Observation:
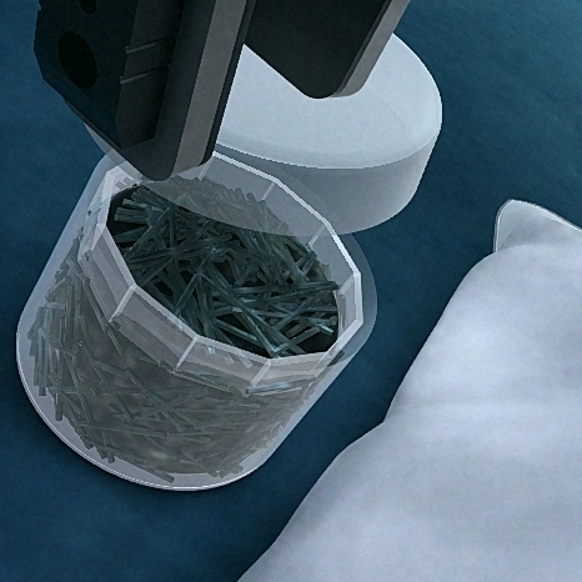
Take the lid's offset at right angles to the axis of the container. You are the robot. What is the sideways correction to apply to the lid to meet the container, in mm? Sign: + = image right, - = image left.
+8.4 mm
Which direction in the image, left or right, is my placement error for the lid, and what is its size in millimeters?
Left, 8.4 mm
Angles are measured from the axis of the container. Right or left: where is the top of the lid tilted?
left
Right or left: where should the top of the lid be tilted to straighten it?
right
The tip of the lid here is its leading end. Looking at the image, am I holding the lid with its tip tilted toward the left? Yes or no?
No
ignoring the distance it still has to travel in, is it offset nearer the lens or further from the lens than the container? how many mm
further from the lens, 6.2 mm
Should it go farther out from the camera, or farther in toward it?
Farther in toward the camera, 6.2 mm.
